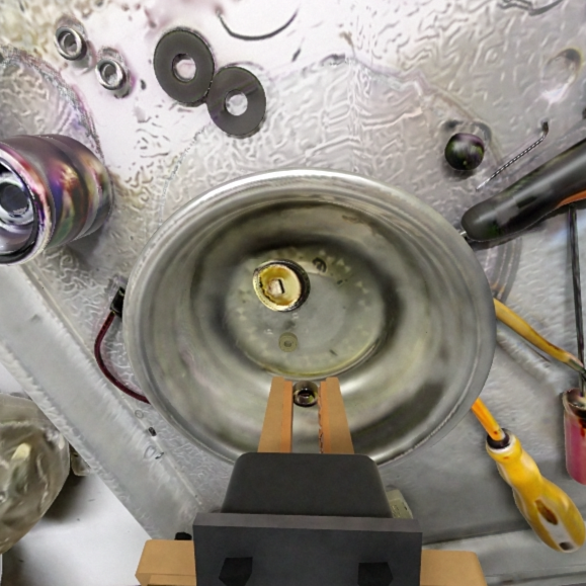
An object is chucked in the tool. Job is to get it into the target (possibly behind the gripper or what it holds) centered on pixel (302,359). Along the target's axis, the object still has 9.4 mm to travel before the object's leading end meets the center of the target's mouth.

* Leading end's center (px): x=305, y=389
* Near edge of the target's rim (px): x=307, y=185
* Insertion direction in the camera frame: [0.08, -0.43, 0.90]
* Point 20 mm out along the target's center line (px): x=300, y=394
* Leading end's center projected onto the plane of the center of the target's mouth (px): x=305, y=373
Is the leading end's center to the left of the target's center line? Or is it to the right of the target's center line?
Right
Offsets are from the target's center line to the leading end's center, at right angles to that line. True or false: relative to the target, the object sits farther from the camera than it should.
True
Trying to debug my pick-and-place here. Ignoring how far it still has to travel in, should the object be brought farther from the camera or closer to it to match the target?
Closer
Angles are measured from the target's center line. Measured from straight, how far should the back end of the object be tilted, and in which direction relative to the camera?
8°, toward the camera
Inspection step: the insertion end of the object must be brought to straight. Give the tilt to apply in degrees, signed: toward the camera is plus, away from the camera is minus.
-8°
